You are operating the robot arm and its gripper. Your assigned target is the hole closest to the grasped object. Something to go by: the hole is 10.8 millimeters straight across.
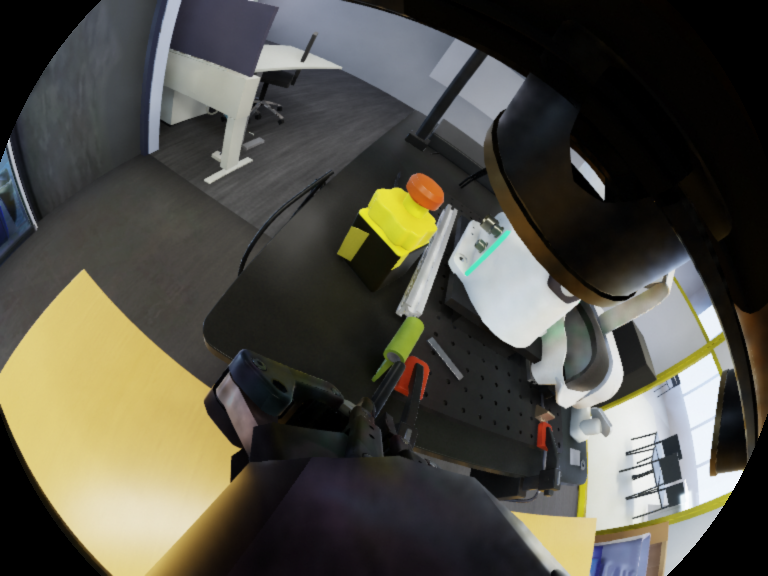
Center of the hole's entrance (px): [393, 357]
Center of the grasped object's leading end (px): [400, 363]
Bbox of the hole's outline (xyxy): [387, 352, 399, 362]
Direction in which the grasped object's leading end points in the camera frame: [0.45, -0.50, 0.74]
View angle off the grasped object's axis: 53°

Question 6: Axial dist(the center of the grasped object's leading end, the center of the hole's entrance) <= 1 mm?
No
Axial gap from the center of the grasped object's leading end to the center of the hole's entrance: 2.8 mm
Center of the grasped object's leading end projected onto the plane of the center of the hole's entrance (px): [402, 361]
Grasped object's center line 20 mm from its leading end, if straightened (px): [389, 382]
